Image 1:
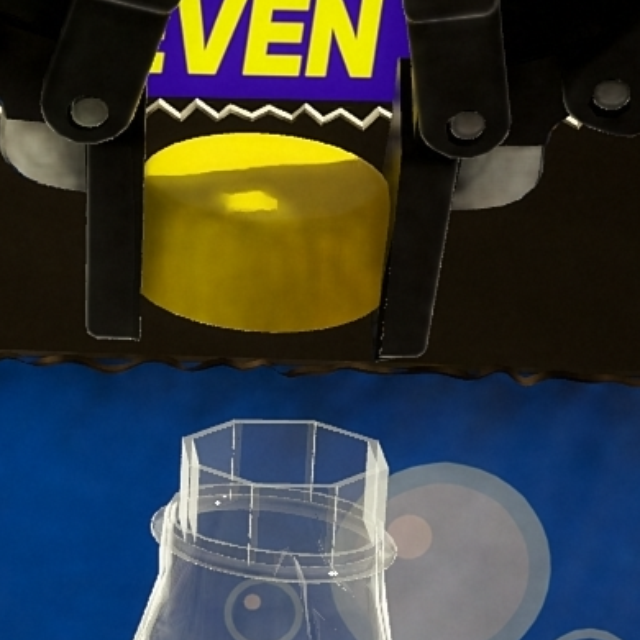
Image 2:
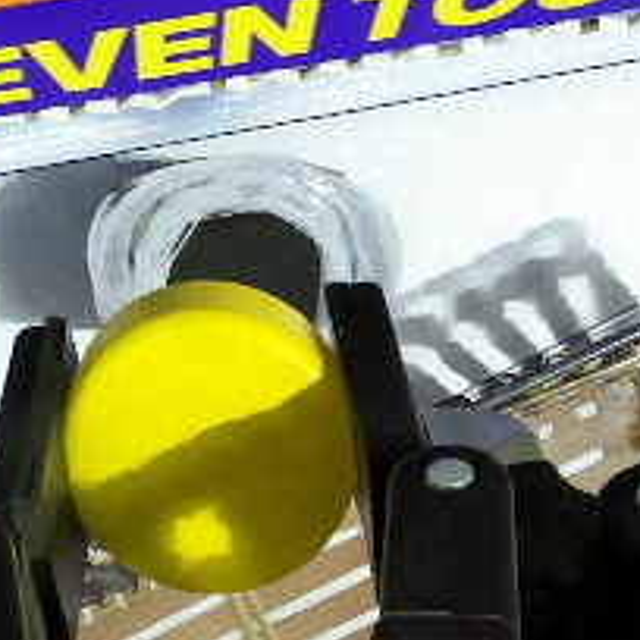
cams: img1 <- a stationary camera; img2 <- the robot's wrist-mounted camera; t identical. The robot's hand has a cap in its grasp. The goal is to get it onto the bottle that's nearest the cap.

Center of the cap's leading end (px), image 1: (258, 281)
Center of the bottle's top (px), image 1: (284, 452)
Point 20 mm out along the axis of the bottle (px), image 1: (293, 319)
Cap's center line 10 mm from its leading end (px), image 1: (262, 214)
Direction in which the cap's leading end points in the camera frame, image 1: [-0.03, 0.88, 0.48]
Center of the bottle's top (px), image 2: (247, 298)
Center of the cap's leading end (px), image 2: (211, 416)
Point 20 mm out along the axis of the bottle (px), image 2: (245, 311)
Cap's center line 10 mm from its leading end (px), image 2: (209, 441)
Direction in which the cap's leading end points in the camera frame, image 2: [0.03, -0.23, 0.97]
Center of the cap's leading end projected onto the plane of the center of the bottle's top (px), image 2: (218, 381)
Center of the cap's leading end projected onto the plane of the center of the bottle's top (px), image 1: (246, 479)

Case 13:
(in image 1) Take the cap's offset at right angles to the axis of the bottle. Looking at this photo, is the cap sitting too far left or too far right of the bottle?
It's sitting too far left.

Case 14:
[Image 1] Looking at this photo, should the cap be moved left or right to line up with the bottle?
It should be moved right.

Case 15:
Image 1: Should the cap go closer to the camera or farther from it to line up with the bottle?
Farther

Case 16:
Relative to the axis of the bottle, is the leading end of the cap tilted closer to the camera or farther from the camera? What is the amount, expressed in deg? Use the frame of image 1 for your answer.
7° farther
